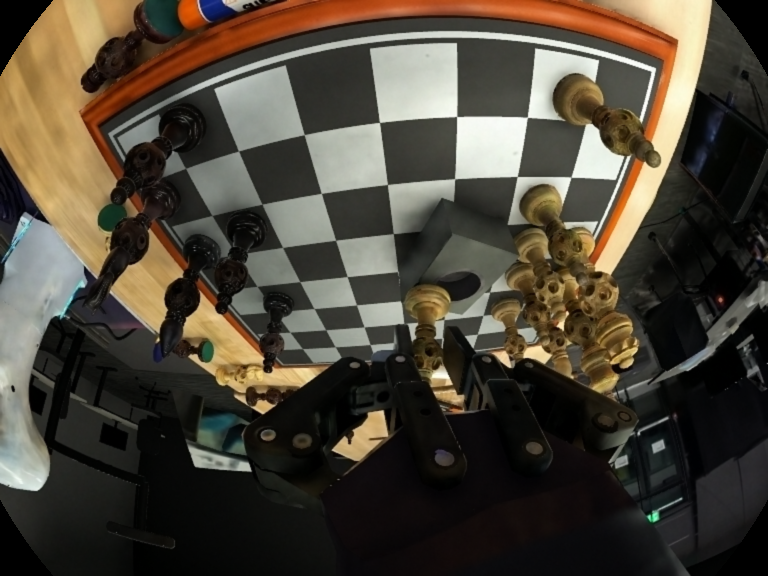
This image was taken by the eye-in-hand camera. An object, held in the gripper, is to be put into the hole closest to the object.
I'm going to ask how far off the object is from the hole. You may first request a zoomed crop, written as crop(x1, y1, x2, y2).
crop(340, 230, 540, 430)
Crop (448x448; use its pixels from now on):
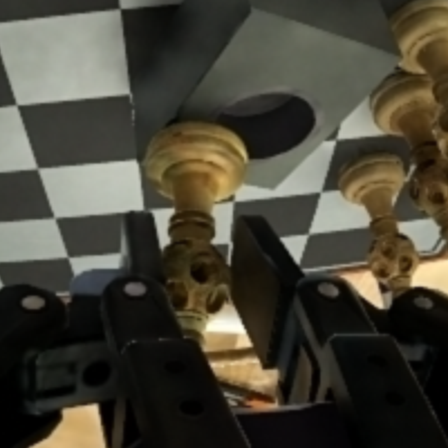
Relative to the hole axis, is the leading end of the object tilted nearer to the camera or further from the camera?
further
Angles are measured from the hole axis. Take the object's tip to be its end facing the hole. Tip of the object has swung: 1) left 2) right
2
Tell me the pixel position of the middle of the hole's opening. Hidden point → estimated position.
(262, 128)
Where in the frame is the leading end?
(197, 151)
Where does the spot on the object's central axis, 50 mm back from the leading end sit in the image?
(185, 313)
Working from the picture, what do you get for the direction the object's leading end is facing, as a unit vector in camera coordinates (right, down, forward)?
[0.14, -0.77, 0.63]
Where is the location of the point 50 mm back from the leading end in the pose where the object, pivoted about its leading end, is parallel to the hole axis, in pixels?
(219, 316)
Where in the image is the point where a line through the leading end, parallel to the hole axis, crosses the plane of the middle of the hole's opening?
(195, 133)
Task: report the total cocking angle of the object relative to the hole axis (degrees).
10°
